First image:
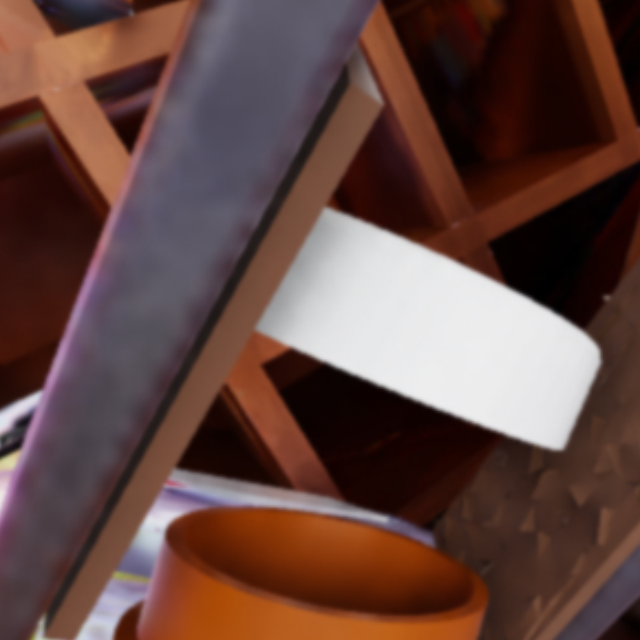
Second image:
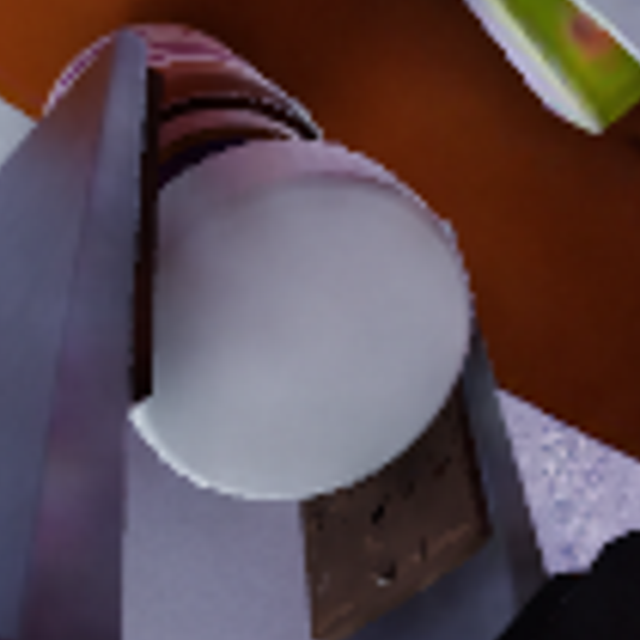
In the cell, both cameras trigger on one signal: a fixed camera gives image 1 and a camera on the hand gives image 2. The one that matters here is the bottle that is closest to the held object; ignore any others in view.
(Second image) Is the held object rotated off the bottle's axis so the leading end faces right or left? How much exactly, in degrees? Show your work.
Leading end at (274, 303)
10 mm back along its center line: (304, 344)
If it were straight, that would be at (297, 336)
The difference has a component of 6.8 px right
At about 9.93 px/mm, that's 6.8 / 9.93 = 0.7 mm
Its rear end leans asin(0.7 / 10) = 4° that way, so its leading end points left
Final answer: left, 4 deg
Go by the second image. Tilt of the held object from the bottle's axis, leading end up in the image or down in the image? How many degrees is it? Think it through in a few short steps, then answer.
Leading end at (274, 303)
10 mm back along its center line: (304, 344)
If it were straight, that would be at (297, 336)
The difference has a component of 9.2 px down in the image
At about 9.34 px/mm, that's 9.2 / 9.34 = 1.0 mm
Its rear end leans asin(1.0 / 10) = 6° that way, so its leading end points up in the image
Final answer: up, 6 deg
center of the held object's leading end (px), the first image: (393, 376)
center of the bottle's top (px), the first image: (338, 556)
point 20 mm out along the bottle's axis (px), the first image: (395, 364)
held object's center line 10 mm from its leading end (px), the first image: (433, 284)
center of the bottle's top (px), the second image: (234, 252)
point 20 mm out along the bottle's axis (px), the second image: (273, 308)
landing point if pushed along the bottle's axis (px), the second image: (237, 251)
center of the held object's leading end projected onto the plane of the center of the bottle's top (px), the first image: (340, 556)
